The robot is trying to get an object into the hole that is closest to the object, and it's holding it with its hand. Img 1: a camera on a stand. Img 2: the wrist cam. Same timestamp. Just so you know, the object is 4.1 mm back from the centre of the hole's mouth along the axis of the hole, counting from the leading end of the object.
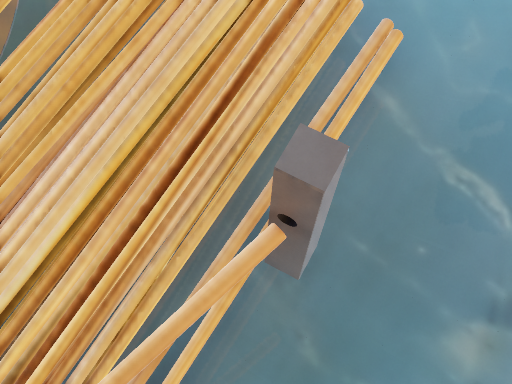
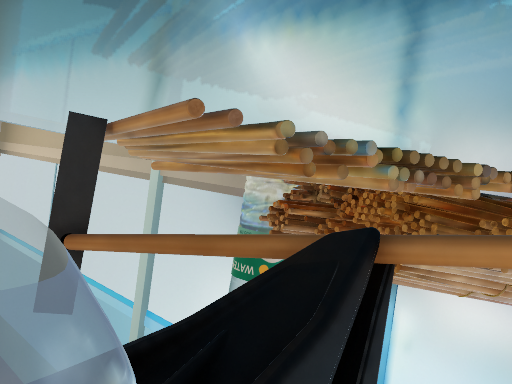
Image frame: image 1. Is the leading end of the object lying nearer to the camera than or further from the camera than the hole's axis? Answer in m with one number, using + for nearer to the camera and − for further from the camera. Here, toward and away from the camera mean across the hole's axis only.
-0.0007
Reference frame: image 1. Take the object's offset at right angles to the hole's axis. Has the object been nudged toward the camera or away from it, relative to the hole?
Away from it
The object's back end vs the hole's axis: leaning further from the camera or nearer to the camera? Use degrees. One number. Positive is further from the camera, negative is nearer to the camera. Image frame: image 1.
+14
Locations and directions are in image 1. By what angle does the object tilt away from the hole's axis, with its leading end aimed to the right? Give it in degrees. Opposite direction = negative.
+18
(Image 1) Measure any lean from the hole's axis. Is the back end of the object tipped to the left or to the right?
left
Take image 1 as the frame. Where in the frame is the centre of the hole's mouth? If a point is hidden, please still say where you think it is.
(287, 220)
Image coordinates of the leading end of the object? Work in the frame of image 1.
(280, 229)
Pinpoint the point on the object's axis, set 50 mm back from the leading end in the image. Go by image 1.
(171, 329)
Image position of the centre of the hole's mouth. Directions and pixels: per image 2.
(69, 241)
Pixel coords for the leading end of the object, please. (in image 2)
(71, 241)
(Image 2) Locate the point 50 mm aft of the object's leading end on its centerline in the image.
(125, 243)
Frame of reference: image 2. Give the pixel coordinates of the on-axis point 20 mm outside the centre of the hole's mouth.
(70, 249)
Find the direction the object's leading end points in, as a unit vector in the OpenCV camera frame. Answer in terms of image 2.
[-0.69, 0.07, 0.72]
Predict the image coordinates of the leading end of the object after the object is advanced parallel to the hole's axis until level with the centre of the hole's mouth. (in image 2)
(70, 240)
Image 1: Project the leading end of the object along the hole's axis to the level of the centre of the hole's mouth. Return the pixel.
(285, 220)
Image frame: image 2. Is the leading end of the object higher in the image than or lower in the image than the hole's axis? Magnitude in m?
higher, 0.0005 m
